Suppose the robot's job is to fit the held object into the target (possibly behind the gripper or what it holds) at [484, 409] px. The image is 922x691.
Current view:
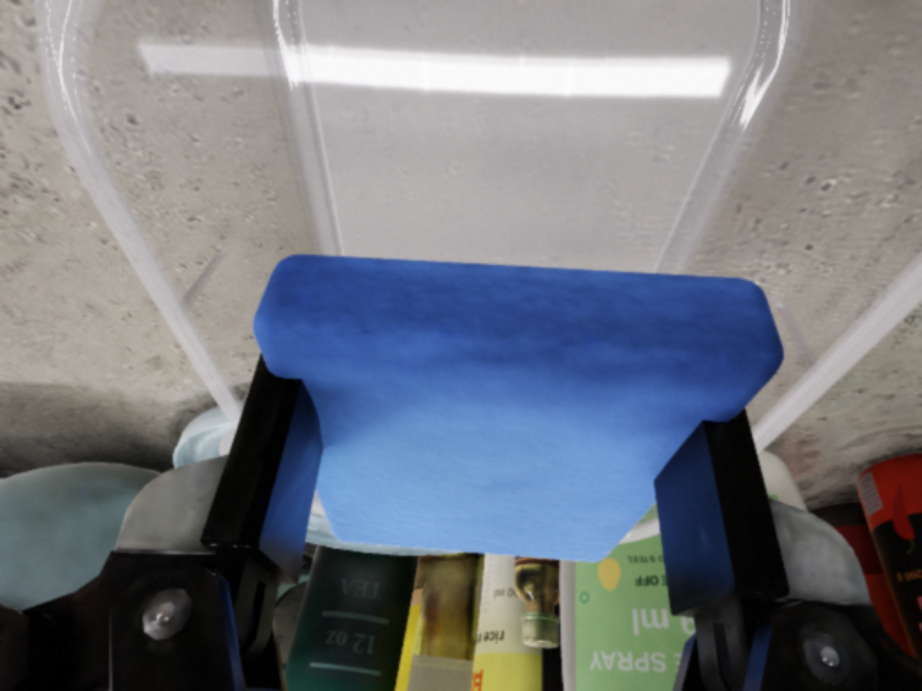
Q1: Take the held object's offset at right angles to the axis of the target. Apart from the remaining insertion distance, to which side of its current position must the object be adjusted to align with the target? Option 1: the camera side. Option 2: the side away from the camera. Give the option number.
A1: 2
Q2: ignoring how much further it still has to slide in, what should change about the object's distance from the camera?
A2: make it farther
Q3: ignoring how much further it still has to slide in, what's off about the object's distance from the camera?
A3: it's too close
